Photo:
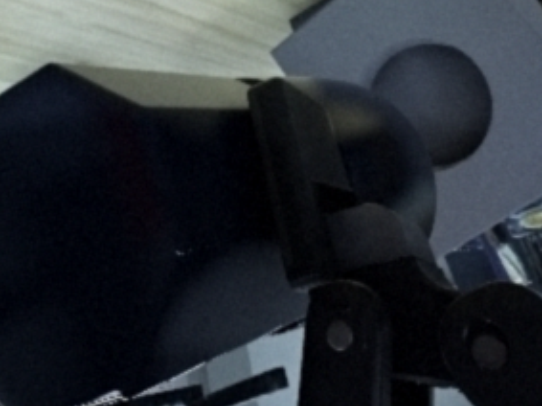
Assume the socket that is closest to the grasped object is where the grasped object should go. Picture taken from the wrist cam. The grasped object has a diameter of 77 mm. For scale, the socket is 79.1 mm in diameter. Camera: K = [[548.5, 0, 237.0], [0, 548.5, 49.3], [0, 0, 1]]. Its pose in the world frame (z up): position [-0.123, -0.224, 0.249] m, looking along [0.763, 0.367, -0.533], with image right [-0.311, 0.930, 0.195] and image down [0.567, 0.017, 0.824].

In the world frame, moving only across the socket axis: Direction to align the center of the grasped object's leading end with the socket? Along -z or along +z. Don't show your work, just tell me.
-z
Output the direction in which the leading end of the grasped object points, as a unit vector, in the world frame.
[0.60, 0.76, -0.24]
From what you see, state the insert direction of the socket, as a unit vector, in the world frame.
[0.57, 0.76, -0.31]
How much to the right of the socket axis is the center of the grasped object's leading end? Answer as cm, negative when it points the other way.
-0.76
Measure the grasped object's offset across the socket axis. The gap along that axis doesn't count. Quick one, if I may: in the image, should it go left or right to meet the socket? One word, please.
right
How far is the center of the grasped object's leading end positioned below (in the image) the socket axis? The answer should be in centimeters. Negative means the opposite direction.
+2.80
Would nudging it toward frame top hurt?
No
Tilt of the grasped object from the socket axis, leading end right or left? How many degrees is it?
0 degrees
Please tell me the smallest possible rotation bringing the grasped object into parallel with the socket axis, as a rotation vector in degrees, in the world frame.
[-3, 3, 1]
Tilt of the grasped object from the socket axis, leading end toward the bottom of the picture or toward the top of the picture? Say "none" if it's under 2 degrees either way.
Down
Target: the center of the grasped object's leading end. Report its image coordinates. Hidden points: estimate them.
(324, 186)
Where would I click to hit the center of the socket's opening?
(418, 104)
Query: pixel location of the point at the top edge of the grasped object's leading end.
(325, 79)
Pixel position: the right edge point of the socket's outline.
(492, 105)
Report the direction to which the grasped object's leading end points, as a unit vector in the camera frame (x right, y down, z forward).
[0.48, 0.16, 0.86]
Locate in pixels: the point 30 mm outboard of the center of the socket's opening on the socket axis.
(408, 105)
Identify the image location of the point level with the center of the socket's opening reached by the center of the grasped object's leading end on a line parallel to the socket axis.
(406, 152)
